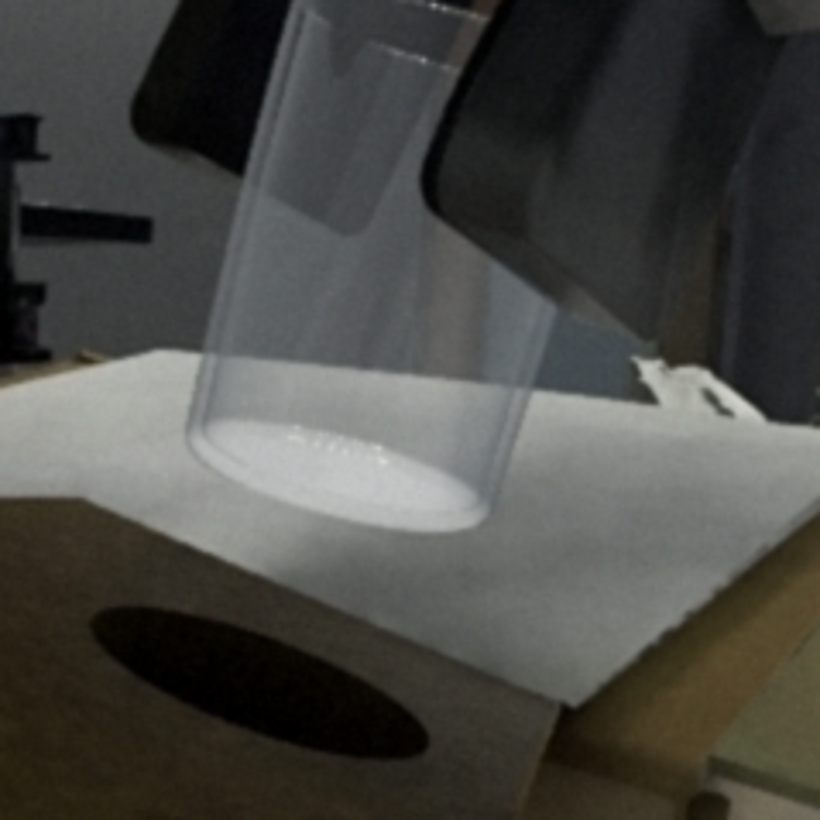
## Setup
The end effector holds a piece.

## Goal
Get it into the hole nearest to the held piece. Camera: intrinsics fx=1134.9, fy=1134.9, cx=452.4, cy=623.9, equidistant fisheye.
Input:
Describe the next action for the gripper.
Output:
Swing the piece's tail end 6.1 degrees right and 8.4 degrees away from the camera, pivoting on its leading end. Then push it straight in.
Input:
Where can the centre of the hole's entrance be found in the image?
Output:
(261, 677)
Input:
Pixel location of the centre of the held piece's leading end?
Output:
(336, 480)
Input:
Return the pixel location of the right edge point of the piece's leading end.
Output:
(488, 522)
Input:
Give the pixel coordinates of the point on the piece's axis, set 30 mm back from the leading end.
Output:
(456, 60)
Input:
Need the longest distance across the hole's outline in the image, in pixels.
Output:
360 px
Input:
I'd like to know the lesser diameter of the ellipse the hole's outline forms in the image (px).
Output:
94 px
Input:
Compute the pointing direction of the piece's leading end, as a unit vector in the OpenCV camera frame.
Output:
[-0.28, 0.91, 0.31]
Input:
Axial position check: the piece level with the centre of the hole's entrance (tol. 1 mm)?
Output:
No
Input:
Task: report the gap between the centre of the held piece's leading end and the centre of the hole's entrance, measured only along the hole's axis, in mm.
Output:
14.9 mm
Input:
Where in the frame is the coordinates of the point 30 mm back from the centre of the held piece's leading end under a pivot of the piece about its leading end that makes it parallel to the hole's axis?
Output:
(496, 88)
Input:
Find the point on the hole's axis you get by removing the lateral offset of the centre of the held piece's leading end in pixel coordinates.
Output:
(335, 481)
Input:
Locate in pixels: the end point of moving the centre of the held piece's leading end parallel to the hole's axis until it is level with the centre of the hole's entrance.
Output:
(262, 676)
